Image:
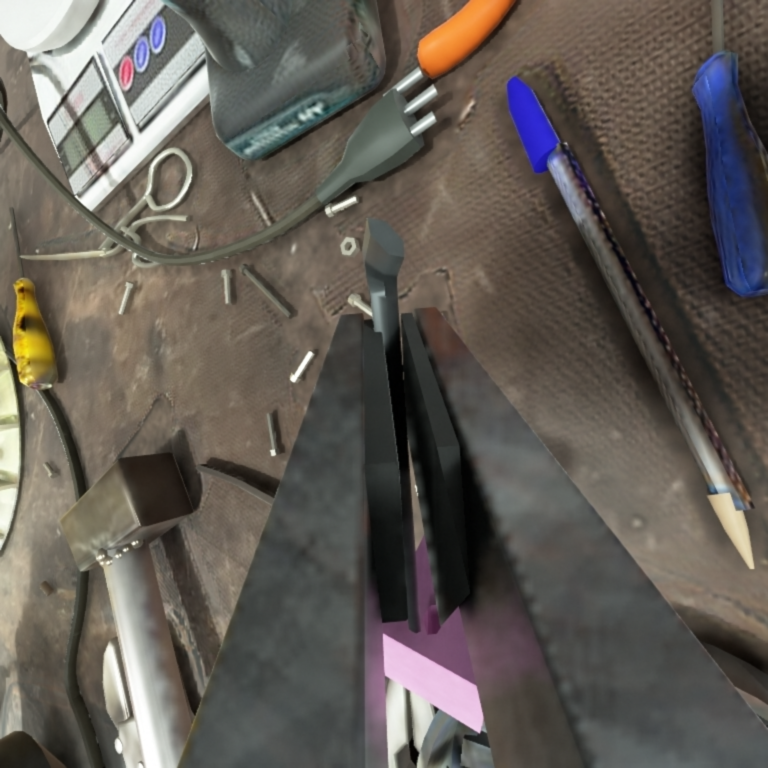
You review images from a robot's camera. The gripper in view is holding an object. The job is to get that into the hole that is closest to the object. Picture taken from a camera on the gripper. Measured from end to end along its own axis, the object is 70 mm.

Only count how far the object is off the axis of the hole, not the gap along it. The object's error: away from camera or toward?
Toward the camera.
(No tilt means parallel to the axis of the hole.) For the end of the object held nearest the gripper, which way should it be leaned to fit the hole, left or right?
right
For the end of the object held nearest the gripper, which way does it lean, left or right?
left
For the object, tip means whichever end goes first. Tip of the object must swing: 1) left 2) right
1
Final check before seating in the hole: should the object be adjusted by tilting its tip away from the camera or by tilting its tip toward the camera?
It should be adjusted by tilting its tip 25° away from the camera.
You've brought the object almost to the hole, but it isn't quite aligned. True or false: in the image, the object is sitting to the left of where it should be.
True
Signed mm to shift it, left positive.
-3.2 mm
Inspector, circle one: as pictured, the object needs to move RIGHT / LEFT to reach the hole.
Right
